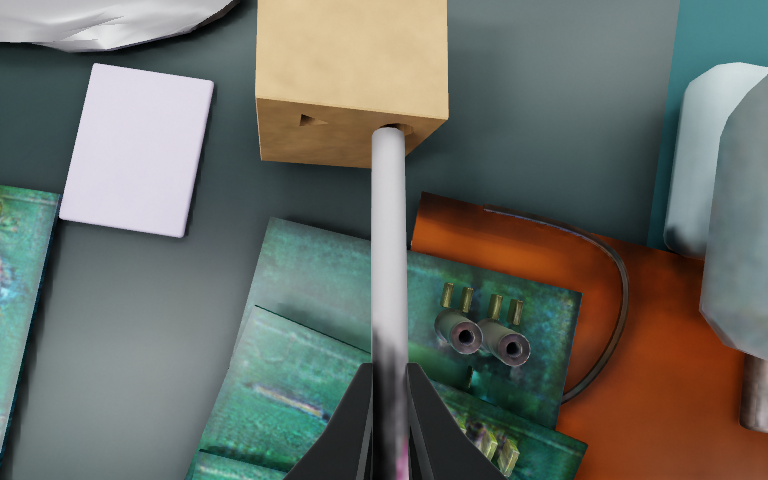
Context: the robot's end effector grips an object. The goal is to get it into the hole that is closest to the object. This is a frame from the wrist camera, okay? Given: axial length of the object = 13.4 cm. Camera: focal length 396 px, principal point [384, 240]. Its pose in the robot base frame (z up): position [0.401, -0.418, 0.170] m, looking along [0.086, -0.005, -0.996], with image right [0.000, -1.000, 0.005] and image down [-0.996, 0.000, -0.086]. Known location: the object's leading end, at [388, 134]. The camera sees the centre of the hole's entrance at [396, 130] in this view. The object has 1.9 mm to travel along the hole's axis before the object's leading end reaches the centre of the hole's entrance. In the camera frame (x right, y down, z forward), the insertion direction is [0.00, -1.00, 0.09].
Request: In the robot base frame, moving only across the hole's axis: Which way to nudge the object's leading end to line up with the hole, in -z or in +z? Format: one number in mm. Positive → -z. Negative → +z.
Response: +1.8
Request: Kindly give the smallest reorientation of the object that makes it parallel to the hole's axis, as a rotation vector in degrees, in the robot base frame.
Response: [0, -9, 0]
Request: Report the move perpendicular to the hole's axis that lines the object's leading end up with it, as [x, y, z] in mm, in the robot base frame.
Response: [0.0, -2.5, -1.8]
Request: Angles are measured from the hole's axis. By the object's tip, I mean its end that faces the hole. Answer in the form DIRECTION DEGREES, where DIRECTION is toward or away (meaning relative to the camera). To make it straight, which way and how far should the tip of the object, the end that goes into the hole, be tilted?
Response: toward 9
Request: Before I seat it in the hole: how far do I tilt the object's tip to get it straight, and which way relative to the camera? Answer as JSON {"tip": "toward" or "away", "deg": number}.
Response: {"tip": "toward", "deg": 9}
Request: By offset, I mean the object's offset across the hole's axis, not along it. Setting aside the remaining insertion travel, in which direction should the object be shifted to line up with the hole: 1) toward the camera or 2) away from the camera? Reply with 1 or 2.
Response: 2
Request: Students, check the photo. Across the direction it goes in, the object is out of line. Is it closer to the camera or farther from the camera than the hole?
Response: Closer
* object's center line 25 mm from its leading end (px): [388, 212]
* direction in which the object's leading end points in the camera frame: [0.00, -0.97, 0.23]
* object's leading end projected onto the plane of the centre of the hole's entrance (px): [388, 128]
